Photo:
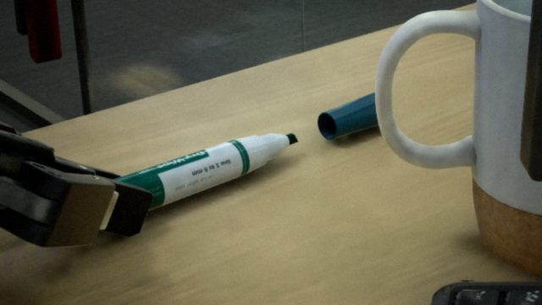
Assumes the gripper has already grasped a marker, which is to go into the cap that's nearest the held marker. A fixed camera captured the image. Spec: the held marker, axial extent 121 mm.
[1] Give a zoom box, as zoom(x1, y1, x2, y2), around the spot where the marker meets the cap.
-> zoom(250, 80, 350, 180)
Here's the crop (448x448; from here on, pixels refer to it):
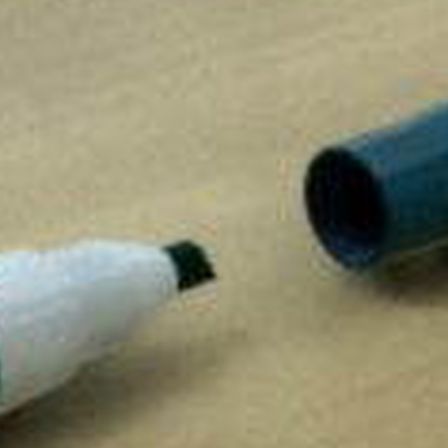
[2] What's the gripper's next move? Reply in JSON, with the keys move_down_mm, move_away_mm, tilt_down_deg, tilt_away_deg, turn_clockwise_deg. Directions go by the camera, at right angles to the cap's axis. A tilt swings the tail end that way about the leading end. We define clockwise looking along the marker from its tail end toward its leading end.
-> {"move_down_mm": -0.7, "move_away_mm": -1.8, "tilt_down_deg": 0, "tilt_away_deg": 0, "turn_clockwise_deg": 0}
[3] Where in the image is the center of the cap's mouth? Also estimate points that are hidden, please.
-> (346, 208)
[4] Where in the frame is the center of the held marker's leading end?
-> (210, 264)
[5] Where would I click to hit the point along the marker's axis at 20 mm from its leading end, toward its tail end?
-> (72, 312)
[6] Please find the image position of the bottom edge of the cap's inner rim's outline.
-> (366, 263)
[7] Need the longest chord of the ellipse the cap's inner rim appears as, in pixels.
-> 116 px
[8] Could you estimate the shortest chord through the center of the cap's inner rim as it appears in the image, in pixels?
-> 72 px
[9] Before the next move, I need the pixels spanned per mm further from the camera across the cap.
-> 5.6
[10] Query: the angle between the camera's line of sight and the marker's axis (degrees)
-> 52°
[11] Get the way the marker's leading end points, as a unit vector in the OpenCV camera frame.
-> [0.76, -0.27, 0.60]
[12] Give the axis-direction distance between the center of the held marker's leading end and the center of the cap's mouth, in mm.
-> 19 mm
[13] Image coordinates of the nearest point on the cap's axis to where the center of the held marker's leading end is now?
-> (217, 254)
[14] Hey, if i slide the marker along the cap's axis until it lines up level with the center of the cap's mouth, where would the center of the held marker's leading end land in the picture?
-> (339, 217)
